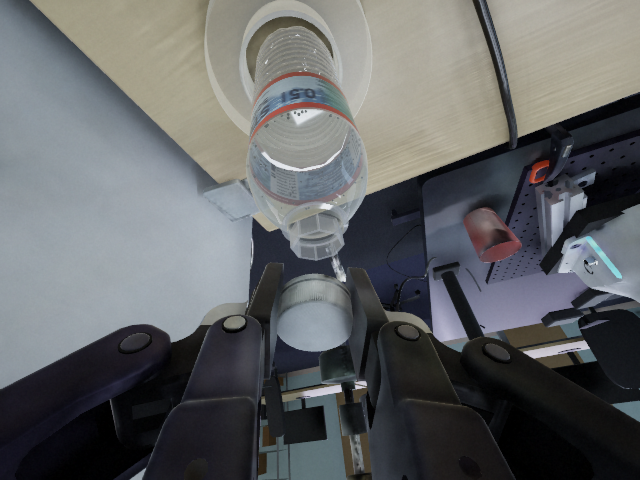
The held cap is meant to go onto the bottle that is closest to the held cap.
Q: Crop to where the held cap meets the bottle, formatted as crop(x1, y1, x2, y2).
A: crop(200, 210, 390, 400)
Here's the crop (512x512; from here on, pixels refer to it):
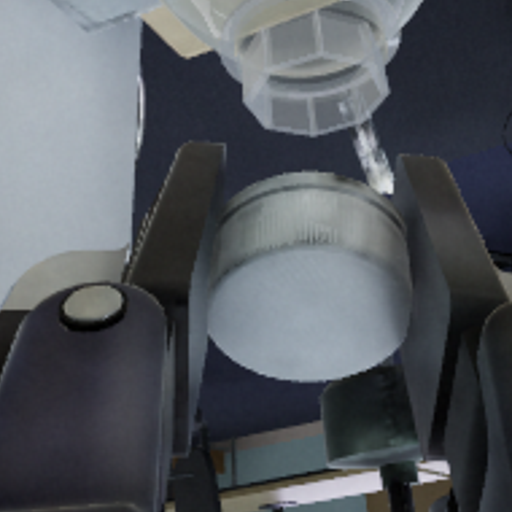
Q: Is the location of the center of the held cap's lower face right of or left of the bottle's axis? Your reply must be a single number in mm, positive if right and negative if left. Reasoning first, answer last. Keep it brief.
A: Leading end at (309, 248), bottle at (317, 97)
Gap along the axis ≈ 23.9 mm
Pushed straight on, it lands at (294, 109)
Its miss has a component of 23.9 px left
Scale that way ≈ 6.2 px/mm
Offset = 23.9 / 6.2 = 3.9 mm
=> -3.9
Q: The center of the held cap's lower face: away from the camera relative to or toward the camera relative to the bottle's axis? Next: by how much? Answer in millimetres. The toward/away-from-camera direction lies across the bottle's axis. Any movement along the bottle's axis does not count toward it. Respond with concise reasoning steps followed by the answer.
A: Leading end at (309, 248), bottle at (317, 97)
Gap along the axis ≈ 23.9 mm
Pushed straight on, it lands at (294, 109)
Its miss has a component of 9.7 px away from the camera
Scale that way ≈ 3.5 px/mm
Offset = 9.7 / 3.5 = 2.8 mm
=> Away, 2.8 mm
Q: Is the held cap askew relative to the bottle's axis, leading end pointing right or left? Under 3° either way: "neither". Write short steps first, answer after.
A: Leading end at (309, 248)
10 mm back along its center line: (309, 306)
If it were straight, that would be at (316, 319)
The difference has a component of 5.4 px left
At about 7.61 px/mm, that's 5.4 / 7.61 = 0.7 mm
Its back end leans asin(0.7 / 10) = 4° that way, so its leading end points right
=> Right
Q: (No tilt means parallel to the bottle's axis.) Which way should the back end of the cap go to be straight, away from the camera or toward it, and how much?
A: Away from the camera, 22 degrees.
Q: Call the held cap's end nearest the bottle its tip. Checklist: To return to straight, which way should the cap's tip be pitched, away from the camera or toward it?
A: The tip should be pitched 22° toward the camera.
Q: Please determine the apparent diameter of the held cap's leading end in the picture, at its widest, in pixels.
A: 202 px
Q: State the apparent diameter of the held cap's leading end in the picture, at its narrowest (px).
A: 144 px
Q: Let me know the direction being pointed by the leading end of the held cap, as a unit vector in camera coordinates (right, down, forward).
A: [-0.02, -0.53, 0.85]
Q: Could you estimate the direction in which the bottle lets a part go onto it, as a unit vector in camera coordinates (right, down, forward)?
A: [-0.11, -0.80, 0.59]
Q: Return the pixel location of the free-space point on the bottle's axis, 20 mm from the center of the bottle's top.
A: (332, 211)
